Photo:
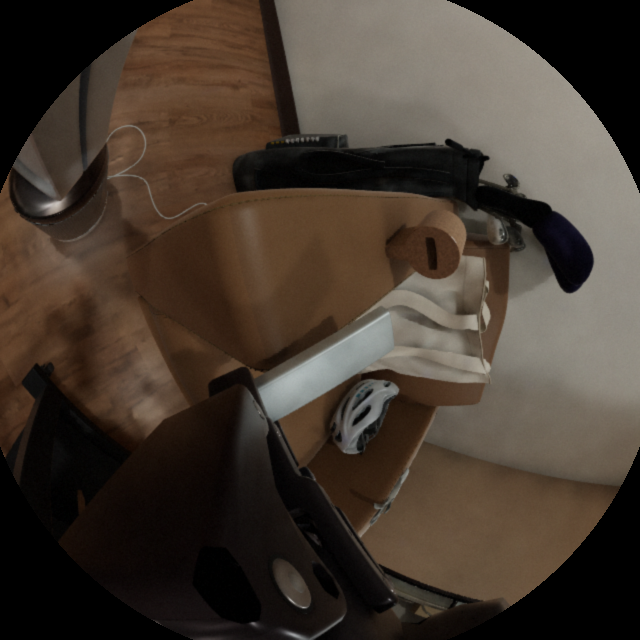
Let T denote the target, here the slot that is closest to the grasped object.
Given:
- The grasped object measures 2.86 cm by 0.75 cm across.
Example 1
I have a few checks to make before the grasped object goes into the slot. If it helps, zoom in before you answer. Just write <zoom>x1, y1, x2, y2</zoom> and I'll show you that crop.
<zoom>230, 100, 610, 480</zoom>
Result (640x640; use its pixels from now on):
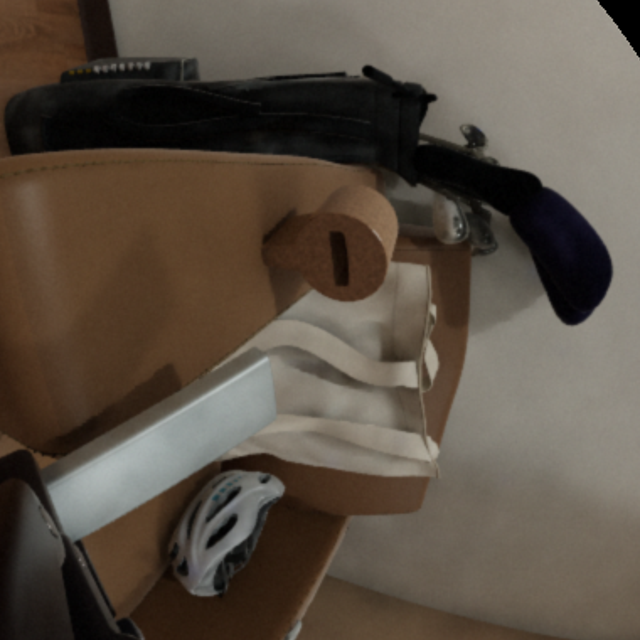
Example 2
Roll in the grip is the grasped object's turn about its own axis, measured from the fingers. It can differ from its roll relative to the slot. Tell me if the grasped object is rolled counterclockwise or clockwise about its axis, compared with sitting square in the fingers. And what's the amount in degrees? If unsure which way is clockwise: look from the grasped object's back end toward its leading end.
6° clockwise
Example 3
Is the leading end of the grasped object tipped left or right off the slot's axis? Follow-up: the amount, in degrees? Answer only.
25° right
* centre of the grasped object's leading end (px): (268, 385)
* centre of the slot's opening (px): (339, 259)
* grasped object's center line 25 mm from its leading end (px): (203, 427)
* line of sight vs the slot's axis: 29°
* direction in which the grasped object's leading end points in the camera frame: [0.86, -0.48, 0.18]
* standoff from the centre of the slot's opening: 94.6 mm
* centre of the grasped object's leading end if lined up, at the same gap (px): (266, 385)
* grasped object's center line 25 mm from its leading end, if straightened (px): (231, 442)
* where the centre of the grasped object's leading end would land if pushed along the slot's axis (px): (341, 259)
